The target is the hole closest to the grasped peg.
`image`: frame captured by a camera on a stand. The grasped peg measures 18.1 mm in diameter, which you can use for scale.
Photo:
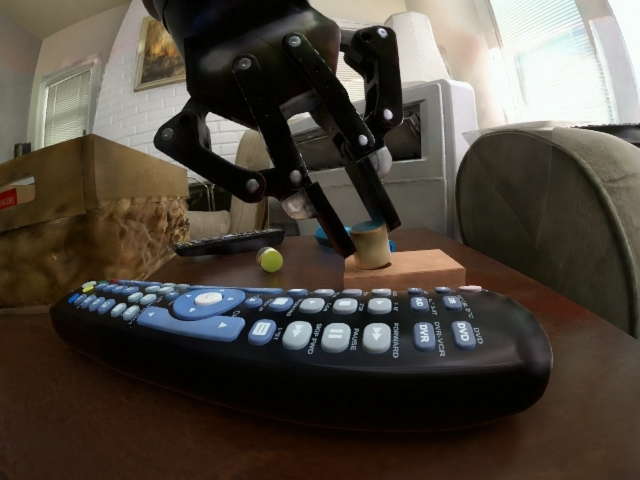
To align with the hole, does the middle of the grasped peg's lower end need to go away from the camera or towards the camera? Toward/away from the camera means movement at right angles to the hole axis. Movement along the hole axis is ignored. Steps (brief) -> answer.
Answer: Lower end at [373, 261], hole at [373, 264]
Gap along the axis ≈ 2.7 mm
Pushed straight in, it lands at [373, 266]
Its miss has a component of 1.7 px towards the camera
Scale that way ≈ 0.53 px/mm
Offset = 1.7 / 0.53 = 3.2 mm
Answer: away
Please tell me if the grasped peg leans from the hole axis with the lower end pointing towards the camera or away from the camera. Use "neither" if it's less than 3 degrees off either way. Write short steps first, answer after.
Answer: If it were straight, the grasped peg would be seen about 75° from end-on
It's seen about 66° from end-on
Its upper end leans 75 - 66 = 9° towards the camera, so its lower end points away from the camera
Answer: away
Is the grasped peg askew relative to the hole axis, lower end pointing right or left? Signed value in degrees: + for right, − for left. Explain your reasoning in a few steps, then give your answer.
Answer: Lower end at [373, 261]
10 mm back along its center line: [370, 243]
If it were straight, that would be at [372, 241]
The difference has a component of 2.8 px left
At about 2.02 px/mm, that's 2.8 / 2.02 = 1.4 mm
Its upper end leans asin(1.4 / 10) = 8° that way, so its lower end points right
Answer: 8
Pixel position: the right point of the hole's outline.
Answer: [391, 263]
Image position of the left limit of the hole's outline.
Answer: [355, 265]
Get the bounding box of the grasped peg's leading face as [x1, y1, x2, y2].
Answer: [356, 253, 391, 269]
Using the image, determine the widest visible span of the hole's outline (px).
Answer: 36
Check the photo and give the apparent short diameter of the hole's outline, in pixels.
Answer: 10
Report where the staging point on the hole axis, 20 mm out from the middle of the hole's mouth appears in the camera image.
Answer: [371, 226]
